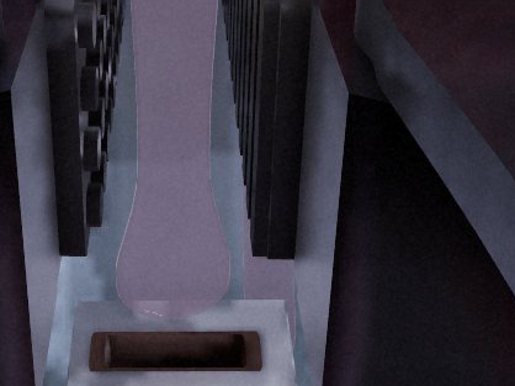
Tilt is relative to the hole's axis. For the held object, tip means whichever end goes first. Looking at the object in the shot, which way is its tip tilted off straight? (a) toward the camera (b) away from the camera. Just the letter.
b

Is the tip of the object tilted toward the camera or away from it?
away

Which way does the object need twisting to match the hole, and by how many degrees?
Clockwise, 4°

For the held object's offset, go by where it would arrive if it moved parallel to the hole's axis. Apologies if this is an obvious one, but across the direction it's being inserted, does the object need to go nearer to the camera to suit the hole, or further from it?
nearer

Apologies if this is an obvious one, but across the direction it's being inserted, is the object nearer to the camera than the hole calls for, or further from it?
further
